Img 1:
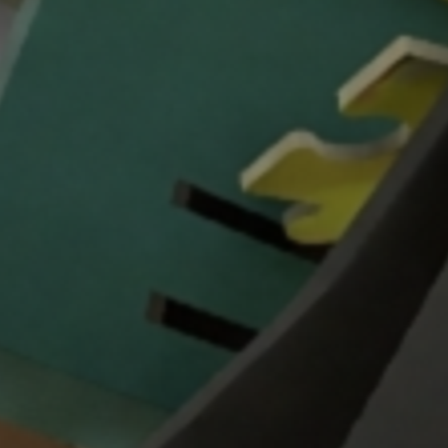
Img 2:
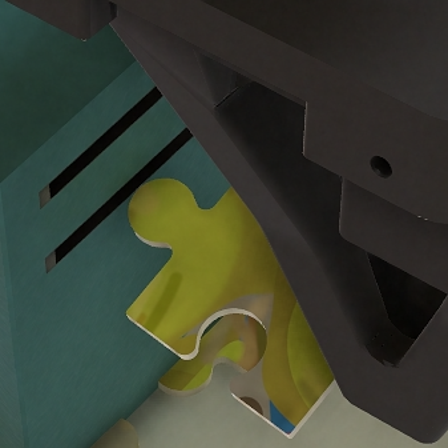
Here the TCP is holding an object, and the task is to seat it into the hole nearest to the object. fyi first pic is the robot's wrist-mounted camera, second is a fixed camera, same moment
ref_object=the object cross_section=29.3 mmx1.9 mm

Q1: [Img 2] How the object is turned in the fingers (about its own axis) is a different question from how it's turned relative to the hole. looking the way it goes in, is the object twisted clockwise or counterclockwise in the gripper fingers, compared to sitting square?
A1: counterclockwise
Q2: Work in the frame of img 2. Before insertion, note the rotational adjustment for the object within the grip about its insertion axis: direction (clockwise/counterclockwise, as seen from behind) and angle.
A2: Clockwise, 25°
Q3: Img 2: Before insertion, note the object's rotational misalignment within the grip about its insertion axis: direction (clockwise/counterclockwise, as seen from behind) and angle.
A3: Counterclockwise, 25°
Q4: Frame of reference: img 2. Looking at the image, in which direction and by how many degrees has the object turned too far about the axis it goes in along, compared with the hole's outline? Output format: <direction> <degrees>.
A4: counterclockwise 16
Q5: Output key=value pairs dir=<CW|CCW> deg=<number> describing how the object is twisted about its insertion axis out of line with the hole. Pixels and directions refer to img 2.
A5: dir=CCW deg=16
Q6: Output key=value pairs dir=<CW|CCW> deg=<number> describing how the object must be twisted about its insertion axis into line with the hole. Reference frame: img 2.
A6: dir=CW deg=16
